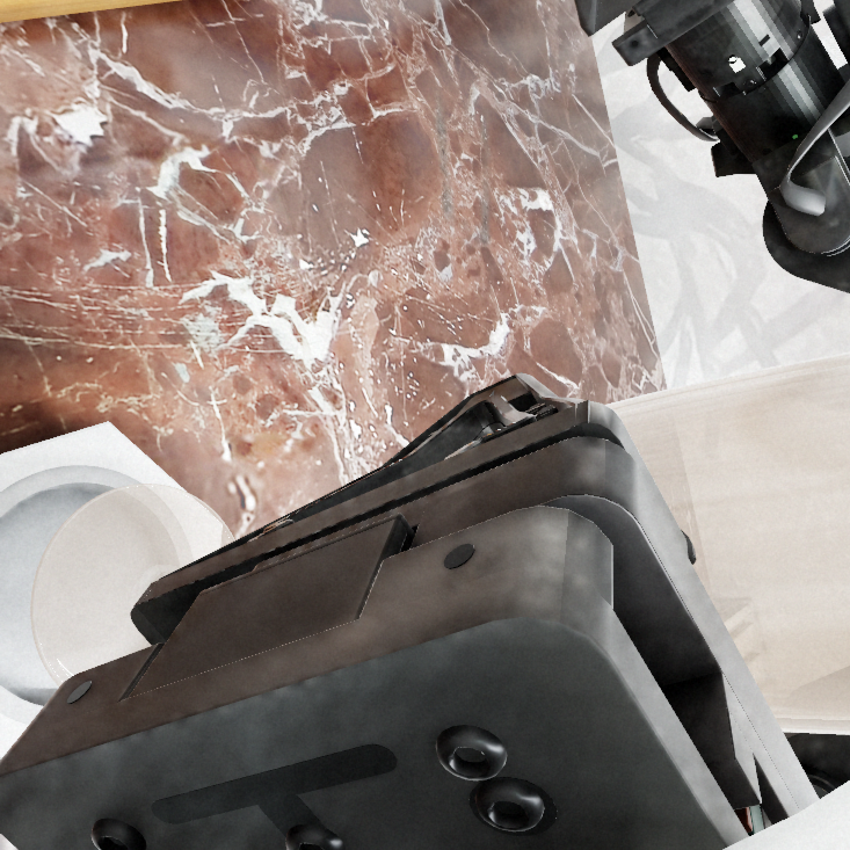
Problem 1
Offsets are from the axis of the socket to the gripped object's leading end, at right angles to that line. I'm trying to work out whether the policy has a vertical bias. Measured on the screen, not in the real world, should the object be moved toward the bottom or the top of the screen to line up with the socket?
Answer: Top

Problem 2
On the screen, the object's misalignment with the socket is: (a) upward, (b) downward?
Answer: (b) downward

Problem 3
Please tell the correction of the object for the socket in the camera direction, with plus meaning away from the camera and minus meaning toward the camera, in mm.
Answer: -6 mm
